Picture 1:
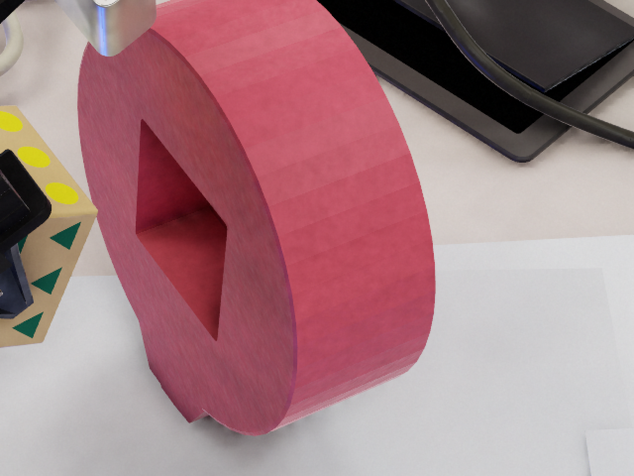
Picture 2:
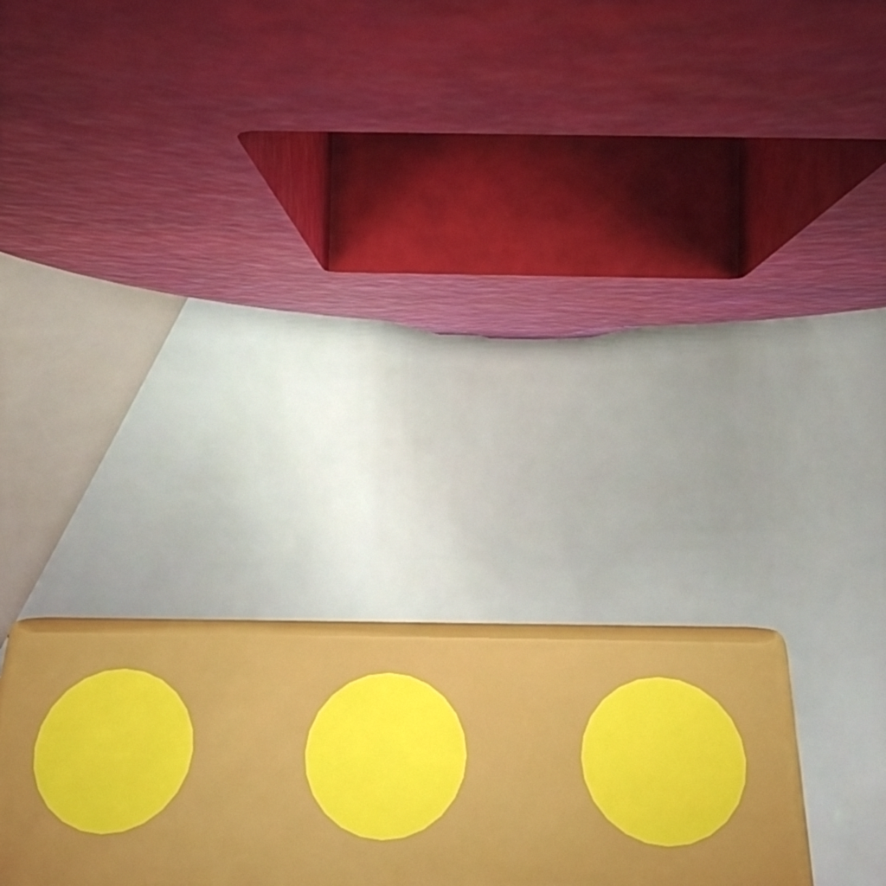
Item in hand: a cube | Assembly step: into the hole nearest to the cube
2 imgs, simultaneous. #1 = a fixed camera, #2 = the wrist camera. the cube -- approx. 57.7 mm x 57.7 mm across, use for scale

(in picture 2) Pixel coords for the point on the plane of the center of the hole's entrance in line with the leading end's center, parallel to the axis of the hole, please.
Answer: (426, 181)
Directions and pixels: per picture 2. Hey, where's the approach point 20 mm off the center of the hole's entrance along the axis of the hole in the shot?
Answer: (543, 397)
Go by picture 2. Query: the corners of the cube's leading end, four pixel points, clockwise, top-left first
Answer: (4, 610), (790, 621), (665, 740), (195, 732)
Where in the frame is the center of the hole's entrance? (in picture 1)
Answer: (179, 230)
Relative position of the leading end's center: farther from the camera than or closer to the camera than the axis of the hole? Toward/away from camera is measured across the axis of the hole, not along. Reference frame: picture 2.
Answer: Closer
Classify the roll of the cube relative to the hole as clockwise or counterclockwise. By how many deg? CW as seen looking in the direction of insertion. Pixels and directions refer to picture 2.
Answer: Counterclockwise, 0.8°
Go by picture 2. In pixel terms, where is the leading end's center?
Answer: (414, 691)
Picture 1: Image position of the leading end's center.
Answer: (31, 223)
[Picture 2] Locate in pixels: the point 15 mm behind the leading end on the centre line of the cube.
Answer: (409, 855)
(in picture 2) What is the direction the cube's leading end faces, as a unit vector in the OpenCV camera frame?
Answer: [0.02, -0.91, 0.40]
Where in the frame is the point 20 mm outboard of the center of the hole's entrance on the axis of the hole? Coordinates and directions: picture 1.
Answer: (128, 249)
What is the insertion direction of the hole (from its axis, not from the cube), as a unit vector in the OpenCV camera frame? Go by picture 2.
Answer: [0.02, -1.00, 0.05]
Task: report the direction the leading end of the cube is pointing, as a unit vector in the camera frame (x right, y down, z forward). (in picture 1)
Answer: [0.75, -0.07, 0.66]
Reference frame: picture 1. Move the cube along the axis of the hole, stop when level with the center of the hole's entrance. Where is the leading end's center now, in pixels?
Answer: (162, 175)
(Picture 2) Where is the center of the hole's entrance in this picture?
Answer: (546, 222)
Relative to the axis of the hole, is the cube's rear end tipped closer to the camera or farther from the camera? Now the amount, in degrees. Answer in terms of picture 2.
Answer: Closer, 21.0°
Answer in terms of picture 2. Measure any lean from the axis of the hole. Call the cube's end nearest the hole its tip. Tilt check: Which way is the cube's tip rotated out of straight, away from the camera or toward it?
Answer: The tip is rotated 21.0° away from the camera.
